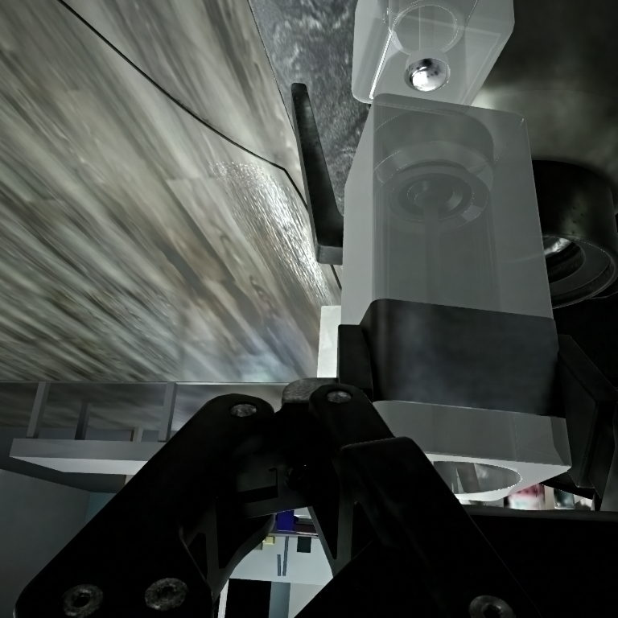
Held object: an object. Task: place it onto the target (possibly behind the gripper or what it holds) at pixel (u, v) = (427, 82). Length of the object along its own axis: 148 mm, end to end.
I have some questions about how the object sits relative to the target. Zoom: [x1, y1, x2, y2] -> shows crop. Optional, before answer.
[358, 0, 618, 260]
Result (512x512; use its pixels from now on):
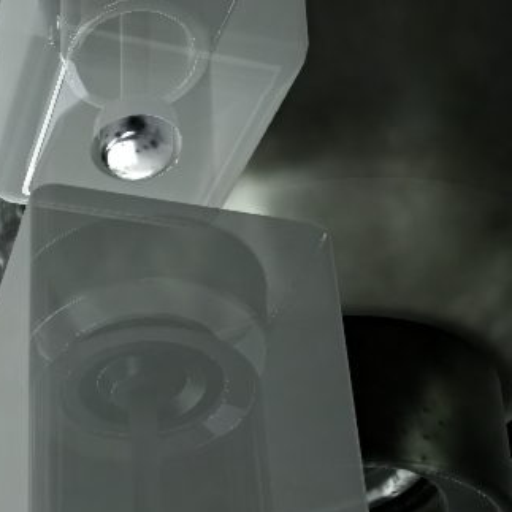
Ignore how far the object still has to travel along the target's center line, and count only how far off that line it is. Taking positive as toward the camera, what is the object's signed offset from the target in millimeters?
+4.5 mm
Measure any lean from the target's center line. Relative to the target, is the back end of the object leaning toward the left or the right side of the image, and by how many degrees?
Toward the right side, 2 degrees
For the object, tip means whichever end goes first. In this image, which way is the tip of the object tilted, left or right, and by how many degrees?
Left, 2 degrees
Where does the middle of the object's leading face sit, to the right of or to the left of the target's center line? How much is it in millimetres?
0.2 mm right
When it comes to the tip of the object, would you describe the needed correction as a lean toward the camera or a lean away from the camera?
Toward
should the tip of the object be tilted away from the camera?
no
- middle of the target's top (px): x=136, y=161
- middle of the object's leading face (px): x=138, y=303
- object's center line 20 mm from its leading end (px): x=142, y=402
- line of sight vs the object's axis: 50°
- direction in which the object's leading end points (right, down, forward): [0.05, -0.89, 0.45]
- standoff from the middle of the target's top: 34.2 mm
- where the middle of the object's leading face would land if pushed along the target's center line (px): x=136, y=143
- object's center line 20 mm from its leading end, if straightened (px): x=138, y=407
